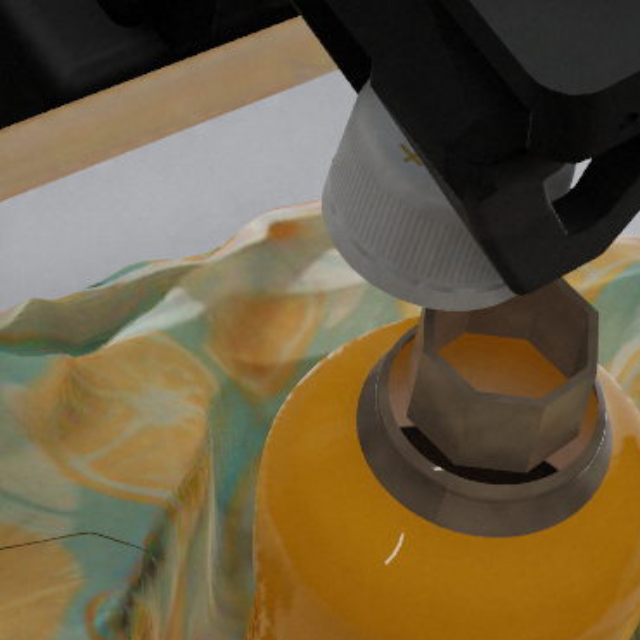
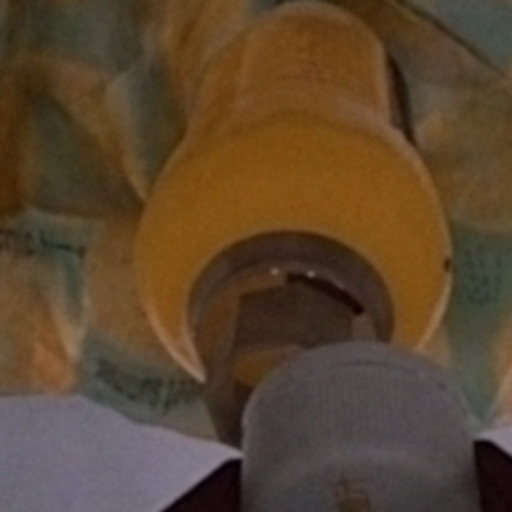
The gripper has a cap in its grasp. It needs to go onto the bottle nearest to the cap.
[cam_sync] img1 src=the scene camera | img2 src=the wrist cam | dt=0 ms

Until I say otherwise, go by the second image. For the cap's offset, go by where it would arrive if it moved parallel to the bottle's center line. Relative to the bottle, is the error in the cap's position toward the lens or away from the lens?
Toward the lens
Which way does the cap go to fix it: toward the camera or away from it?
Away from the camera, 9.1 mm.
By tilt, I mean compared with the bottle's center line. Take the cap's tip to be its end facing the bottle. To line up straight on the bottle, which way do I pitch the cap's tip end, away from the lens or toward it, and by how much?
Away from the lens, 7°
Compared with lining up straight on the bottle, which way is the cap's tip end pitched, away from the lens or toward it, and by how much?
Toward the lens, 7°
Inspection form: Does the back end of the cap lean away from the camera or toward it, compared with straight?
The back end leans 7° away from the camera.
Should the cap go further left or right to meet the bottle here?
left
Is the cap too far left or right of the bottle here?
right
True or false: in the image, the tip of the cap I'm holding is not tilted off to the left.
False
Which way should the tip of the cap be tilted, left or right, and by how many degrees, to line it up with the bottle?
Right, 2 degrees
